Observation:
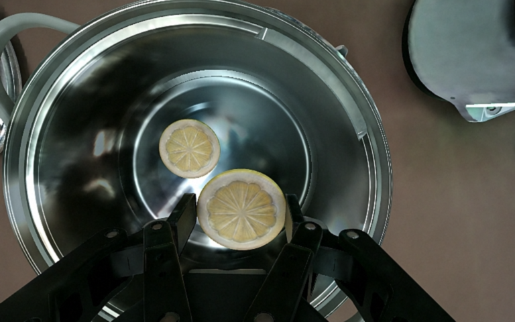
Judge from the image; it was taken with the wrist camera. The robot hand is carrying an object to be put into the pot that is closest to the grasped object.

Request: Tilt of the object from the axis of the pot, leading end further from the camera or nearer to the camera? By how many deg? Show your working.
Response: If it were straight, the object would be seen about 25° from end-on
It's seen about 30° from end-on
Its back end leans 30 - 25 = 5° further from the camera, so its leading end points nearer to the camera
Answer: Nearer, 5°
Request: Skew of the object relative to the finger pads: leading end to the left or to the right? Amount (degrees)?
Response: Unclear from this view: somewhere between 13° left and 22° right. I'd look again from closer, or from another side.
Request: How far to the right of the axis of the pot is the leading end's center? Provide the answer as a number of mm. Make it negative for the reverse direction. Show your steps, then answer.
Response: Leading end at (242, 209), pot at (207, 203)
Gap along the axis ≈ 3.1 mm
Pushed straight in, it lands at (242, 207)
Its miss has a component of 34.4 px to the right
Scale that way ≈ 1.45 px/mm
Offset = 34.4 / 1.45 = 23.7 mm
Answer: 23.7
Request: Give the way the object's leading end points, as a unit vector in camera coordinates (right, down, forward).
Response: [-0.01, -0.31, 0.95]
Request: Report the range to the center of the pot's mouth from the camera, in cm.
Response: 16.8 cm
